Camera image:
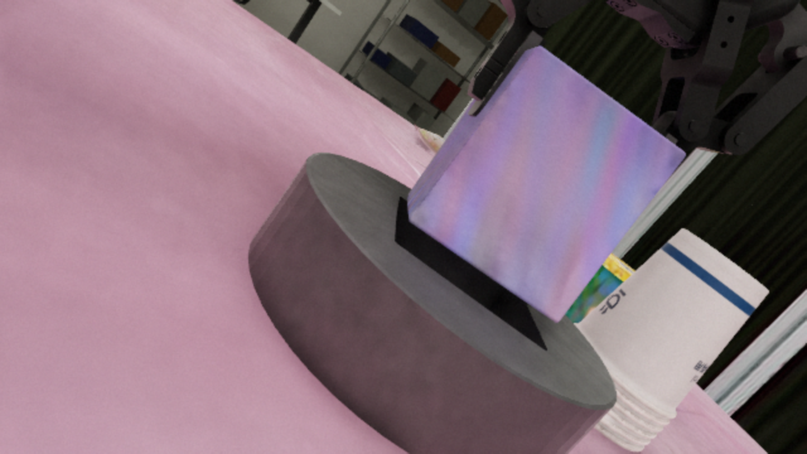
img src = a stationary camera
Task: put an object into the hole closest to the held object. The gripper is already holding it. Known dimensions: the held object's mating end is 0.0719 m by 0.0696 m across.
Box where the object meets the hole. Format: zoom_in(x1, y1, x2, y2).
zoom_in(310, 70, 690, 450)
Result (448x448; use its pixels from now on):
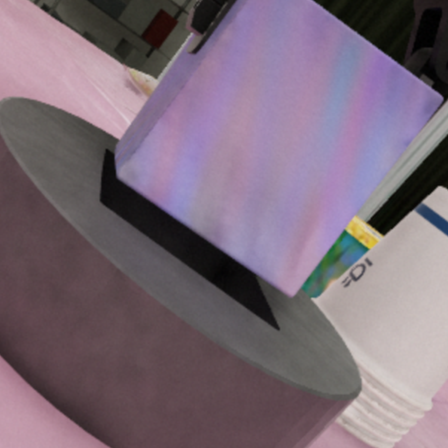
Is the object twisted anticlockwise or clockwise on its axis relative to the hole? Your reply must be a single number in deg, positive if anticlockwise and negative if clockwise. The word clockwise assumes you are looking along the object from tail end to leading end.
-2
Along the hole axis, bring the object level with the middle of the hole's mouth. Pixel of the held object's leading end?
[180, 227]
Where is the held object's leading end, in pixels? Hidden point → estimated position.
[191, 213]
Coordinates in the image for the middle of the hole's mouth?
[182, 228]
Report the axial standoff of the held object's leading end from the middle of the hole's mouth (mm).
6.4 mm
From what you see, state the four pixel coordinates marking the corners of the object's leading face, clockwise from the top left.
[114, 147], [251, 241], [292, 300], [109, 175]
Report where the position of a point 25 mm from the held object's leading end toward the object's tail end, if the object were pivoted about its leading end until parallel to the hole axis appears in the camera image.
[235, 159]
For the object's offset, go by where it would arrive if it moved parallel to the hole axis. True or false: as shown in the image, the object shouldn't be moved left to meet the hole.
True
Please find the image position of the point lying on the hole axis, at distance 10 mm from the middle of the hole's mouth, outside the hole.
[199, 207]
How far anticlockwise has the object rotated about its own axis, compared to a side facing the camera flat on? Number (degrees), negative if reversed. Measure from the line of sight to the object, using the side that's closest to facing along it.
+11
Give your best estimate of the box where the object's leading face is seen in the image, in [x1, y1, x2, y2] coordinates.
[109, 147, 292, 300]
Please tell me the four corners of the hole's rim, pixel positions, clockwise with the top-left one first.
[106, 147], [245, 248], [280, 332], [94, 200]
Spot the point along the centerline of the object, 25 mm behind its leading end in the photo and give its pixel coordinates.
[233, 156]
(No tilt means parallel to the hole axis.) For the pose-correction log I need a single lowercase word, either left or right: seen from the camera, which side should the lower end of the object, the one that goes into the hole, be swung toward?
left
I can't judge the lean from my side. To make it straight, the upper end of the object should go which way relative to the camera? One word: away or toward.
toward
